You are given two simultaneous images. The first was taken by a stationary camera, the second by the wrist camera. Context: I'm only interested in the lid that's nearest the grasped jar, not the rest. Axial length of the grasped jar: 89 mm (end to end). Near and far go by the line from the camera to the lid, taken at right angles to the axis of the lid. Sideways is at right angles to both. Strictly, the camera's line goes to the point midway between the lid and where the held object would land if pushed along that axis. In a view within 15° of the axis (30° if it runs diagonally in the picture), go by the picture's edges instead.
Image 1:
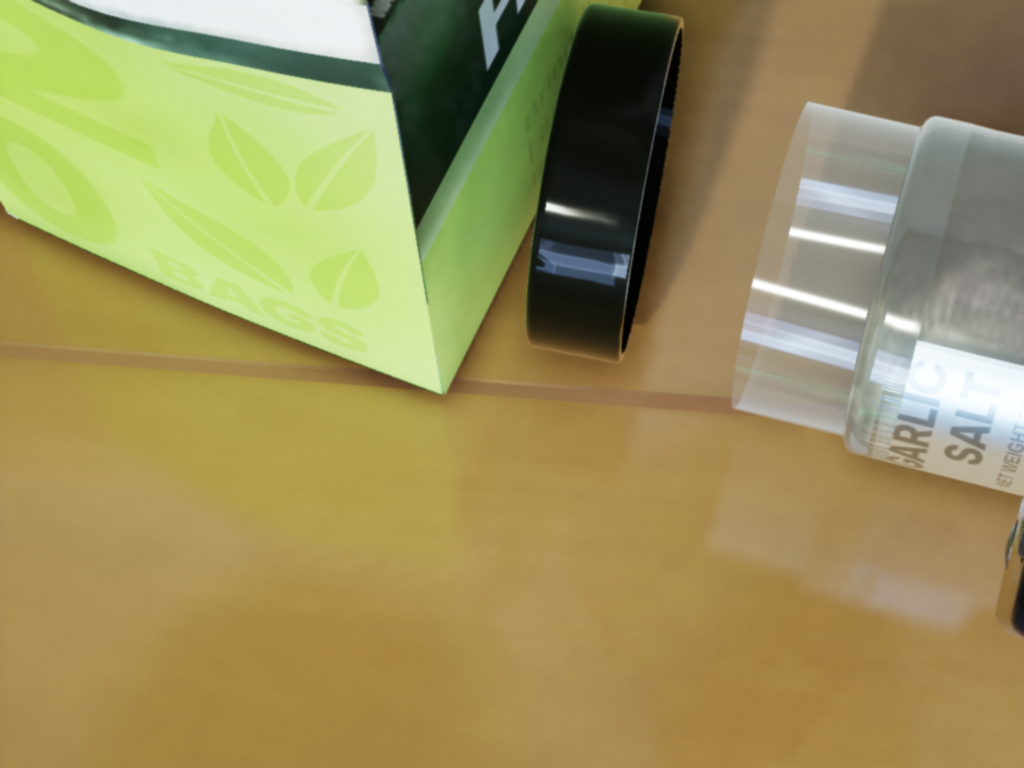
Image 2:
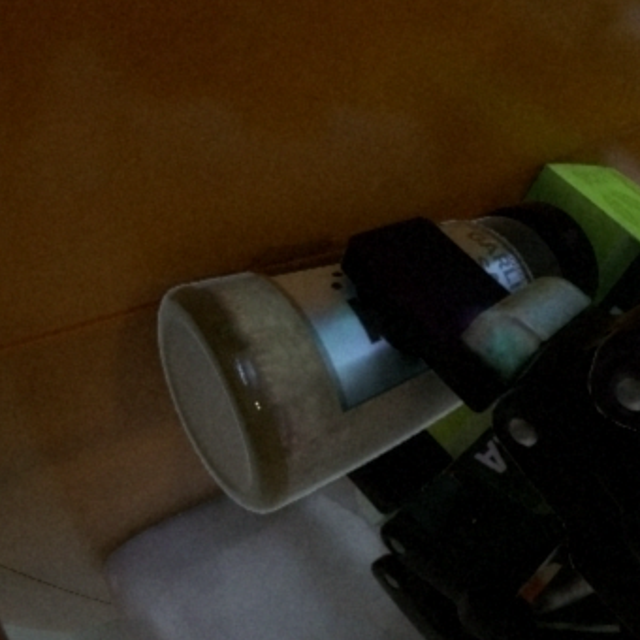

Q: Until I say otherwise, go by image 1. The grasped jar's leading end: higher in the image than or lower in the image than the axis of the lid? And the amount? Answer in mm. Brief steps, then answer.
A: Leading end at [771, 256], lid at [652, 192]
Gap along the axis ≈ 16.6 mm
Pushed straight in, it lands at [641, 233]
Its miss has a component of 42.0 px down in the image
Scale that way ≈ 7.86 px/mm
Offset = 42.0 / 7.86 = 5.3 mm
Answer: 5.3 mm lower
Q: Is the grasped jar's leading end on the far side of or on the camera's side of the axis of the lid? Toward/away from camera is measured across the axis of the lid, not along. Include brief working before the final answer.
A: Image 1: leading end at [771, 256], lid at [652, 192]
Image 2: leading end at [503, 284], lid at [518, 276]
Let g be the gap along the axis, d the offset away from image 1's camera, and s the offset downward in image 1
s ≈ 5.3 mm
In image 1 it looks 16.2 mm out along the axis: 1.0 g + 0.05 d = 16.2
In image 2 it looks 0.1 mm across the axis (down is positive): -0.6 d - 0.8 s = 0.1
Solving: g = 16.6 mm, d = -7.2 mm
Answer: Camera's side
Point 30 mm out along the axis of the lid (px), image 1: [882, 233]
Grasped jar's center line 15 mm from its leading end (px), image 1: [889, 284]
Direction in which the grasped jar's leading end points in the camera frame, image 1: [-0.95, -0.24, 0.17]
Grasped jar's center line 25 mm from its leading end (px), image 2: [444, 312]
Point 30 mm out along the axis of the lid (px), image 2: [450, 308]
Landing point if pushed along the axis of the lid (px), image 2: [537, 267]
